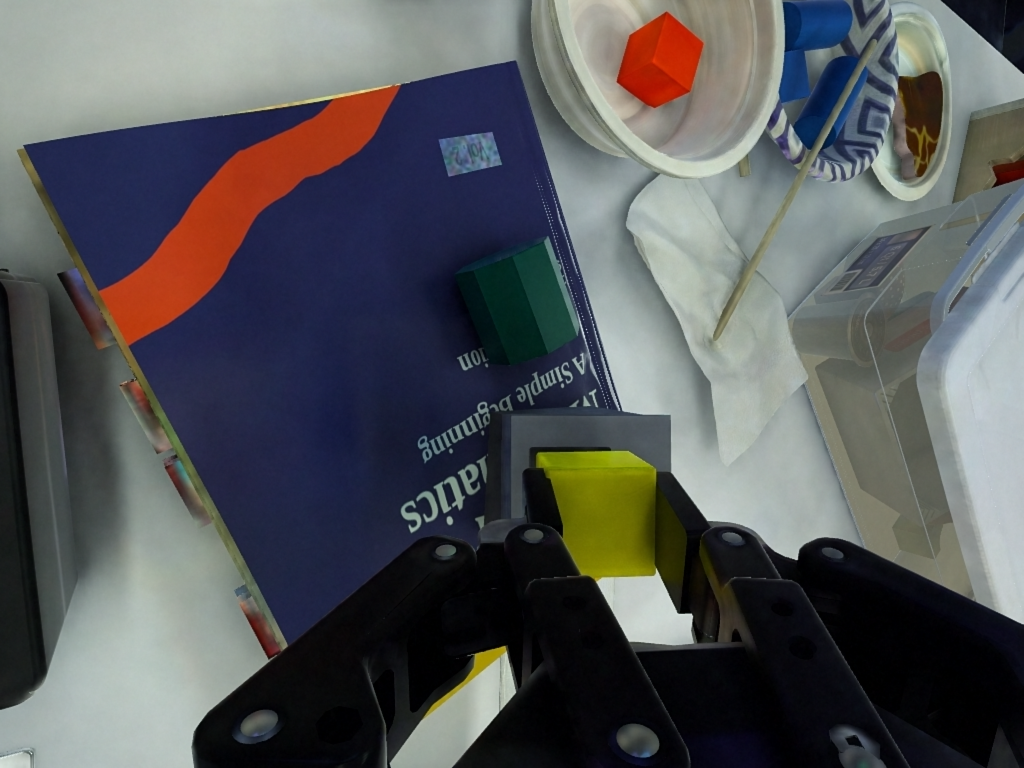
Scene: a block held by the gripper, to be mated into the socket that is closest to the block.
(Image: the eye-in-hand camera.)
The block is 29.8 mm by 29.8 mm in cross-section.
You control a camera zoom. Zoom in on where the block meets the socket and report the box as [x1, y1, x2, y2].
[480, 390, 660, 570]
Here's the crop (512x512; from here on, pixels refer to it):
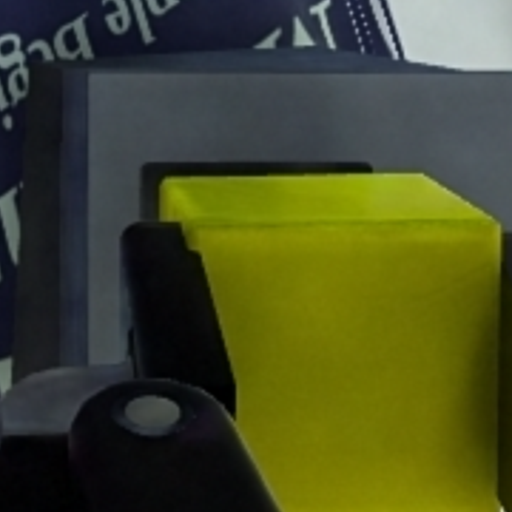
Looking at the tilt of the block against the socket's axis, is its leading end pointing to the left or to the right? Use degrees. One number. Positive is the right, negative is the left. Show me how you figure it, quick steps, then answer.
Leading end at (293, 306)
20 mm back along its center line: (327, 353)
If it were straight, that would be at (340, 334)
The difference has a component of 12.3 px to the left
At about 9.8 px/mm, that's 12.3 / 9.8 = 1.3 mm
Its back end leans asin(1.3 / 20) = 4° that way, so its leading end points to the right
So: +4
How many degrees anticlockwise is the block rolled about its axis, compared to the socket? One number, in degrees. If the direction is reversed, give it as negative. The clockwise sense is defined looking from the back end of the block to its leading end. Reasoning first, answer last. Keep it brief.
Across its leading end, its midline runs from (159, 309) to (425, 303)
Matched to the socket, that would run from (159, 307) to (425, 306)
So it's rolled about 1° anticlockwise
So: +1
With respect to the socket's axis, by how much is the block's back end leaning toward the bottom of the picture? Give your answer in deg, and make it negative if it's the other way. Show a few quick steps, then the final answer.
Leading end at (293, 306)
20 mm back along its center line: (327, 353)
If it were straight, that would be at (340, 334)
The difference has a component of 18.9 px toward the bottom of the picture
At about 10.14 px/mm, that's 18.9 / 10.14 = 1.9 mm
Its back end leans asin(1.9 / 20) = 5° that way, so its leading end points toward the top of the picture
So: +5
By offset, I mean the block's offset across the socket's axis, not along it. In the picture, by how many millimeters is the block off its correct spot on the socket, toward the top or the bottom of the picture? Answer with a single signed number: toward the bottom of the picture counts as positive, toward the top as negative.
-1.0 mm
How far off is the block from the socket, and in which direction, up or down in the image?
1.0 mm up
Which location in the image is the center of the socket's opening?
(257, 280)
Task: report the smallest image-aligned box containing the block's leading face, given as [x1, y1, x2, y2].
[158, 171, 425, 442]
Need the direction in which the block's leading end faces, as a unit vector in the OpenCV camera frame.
[-0.05, -0.04, 1.00]
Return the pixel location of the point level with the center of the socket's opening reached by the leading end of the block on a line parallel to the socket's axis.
(235, 272)
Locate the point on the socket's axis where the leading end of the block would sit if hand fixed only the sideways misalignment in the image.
(319, 315)
